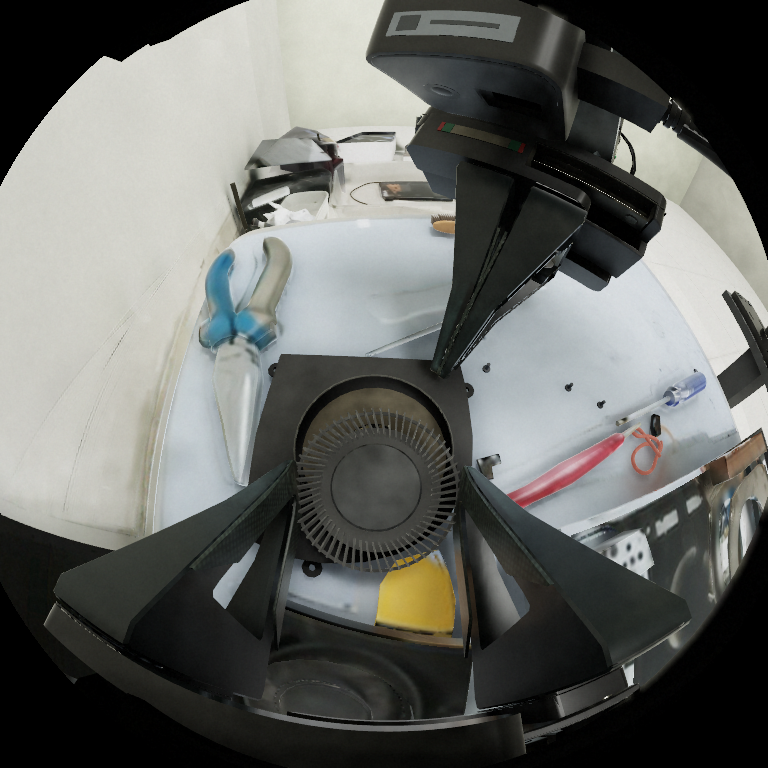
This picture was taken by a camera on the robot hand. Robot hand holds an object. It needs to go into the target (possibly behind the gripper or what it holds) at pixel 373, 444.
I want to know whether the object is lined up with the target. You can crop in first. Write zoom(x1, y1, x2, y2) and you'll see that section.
zoom(200, 230, 660, 690)
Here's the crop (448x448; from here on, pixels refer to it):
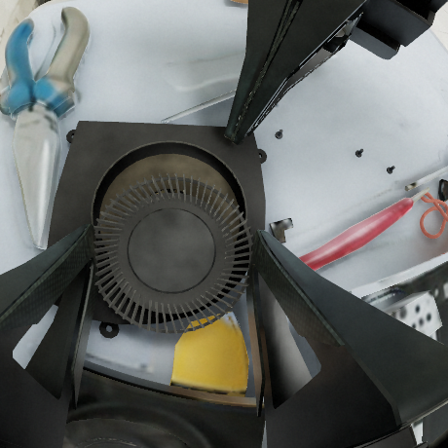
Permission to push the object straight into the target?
No. Move the object 1.3 mm to the left and 17.6 mm toward the top of the picture. Then push it straight in.
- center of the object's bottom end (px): (171, 251)
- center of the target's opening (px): (168, 208)
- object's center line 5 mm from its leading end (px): (171, 249)
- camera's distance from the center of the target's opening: 11.3 cm
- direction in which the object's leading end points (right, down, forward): [-0.01, 0.50, 0.87]
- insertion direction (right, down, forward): [-0.01, 0.50, 0.87]
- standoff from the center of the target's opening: 2.7 mm
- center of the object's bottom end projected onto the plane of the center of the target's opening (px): (171, 253)
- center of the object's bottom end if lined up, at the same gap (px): (168, 206)
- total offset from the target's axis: 17.7 mm
